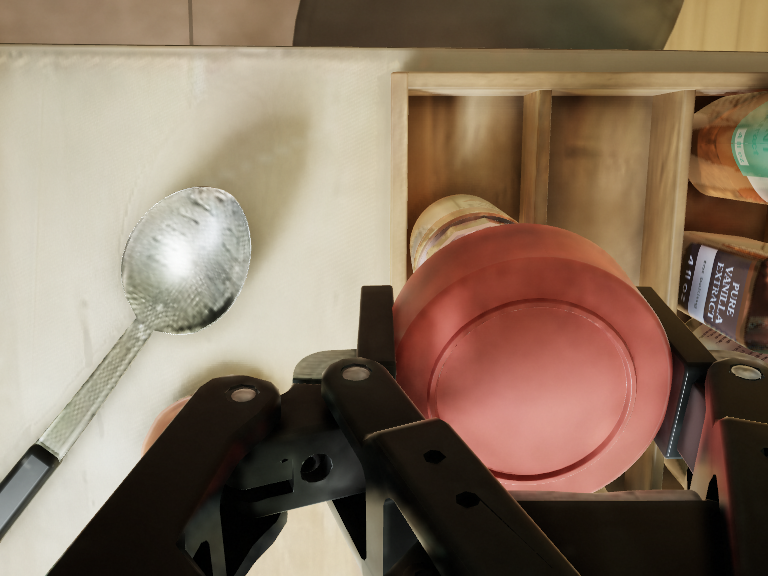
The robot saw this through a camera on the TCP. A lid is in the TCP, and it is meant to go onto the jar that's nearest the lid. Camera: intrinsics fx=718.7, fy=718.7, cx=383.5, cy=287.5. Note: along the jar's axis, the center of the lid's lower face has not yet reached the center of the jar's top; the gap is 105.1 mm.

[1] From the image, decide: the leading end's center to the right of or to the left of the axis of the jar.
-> Left
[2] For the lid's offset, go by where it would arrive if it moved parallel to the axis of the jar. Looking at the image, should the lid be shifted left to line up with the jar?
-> No
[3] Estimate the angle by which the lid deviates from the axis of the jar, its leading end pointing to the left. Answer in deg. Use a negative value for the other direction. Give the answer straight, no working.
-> 1
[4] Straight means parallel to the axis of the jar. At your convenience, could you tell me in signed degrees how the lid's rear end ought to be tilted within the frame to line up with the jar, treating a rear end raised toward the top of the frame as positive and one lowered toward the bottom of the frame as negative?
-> +10°
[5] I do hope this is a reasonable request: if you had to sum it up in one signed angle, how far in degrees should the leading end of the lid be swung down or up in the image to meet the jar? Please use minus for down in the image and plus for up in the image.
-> -10°
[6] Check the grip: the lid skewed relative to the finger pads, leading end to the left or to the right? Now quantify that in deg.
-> Right, 1°
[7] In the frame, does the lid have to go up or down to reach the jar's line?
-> It has to go down in the frame.
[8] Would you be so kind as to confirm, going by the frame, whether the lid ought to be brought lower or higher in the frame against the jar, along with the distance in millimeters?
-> Lower, 8.8 mm
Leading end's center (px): (513, 348)
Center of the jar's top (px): (489, 291)
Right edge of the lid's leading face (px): (644, 348)
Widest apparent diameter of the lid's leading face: 263 px
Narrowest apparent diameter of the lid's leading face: 232 px
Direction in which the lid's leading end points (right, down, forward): [-0.01, -0.36, 0.93]
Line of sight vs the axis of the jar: 14°
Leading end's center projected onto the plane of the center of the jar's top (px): (463, 267)
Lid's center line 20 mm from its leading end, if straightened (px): (531, 378)
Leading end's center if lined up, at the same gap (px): (555, 387)
